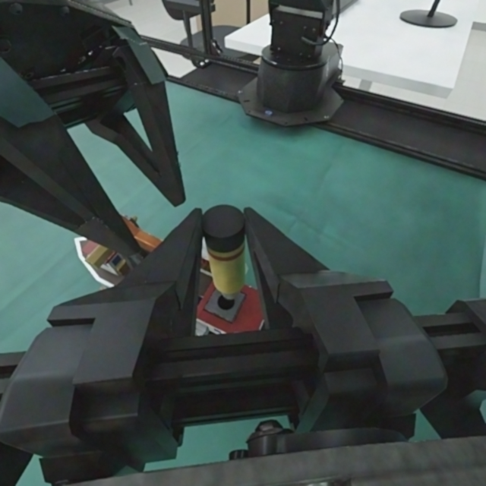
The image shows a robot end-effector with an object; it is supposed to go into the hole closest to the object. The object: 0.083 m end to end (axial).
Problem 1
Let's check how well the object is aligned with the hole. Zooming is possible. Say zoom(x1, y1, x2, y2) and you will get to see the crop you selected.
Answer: zoom(170, 240, 270, 340)
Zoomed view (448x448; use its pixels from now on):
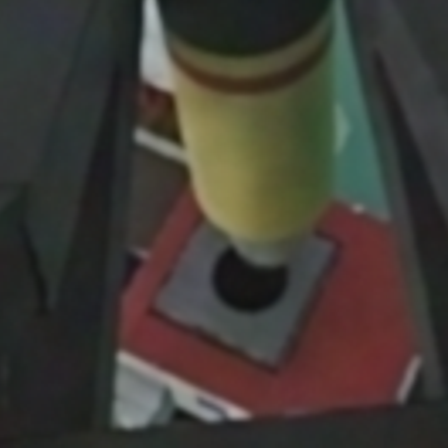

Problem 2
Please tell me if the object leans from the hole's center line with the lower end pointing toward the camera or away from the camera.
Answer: Toward

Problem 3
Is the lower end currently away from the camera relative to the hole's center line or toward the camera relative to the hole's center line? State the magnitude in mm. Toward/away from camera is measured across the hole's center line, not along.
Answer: Toward, 2.3 mm

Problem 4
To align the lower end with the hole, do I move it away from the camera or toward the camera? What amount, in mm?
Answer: Away, 2.3 mm

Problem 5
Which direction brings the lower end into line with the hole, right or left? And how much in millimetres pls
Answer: Left, 4.9 mm

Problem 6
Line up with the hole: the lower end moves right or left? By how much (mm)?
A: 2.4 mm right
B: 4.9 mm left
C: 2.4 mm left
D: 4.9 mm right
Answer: B
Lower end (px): (272, 234)
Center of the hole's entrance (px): (250, 275)
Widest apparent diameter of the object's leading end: 75 px
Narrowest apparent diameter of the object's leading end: 68 px
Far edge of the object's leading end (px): (268, 201)
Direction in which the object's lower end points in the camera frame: [0.01, 0.59, 0.81]
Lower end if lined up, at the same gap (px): (242, 226)
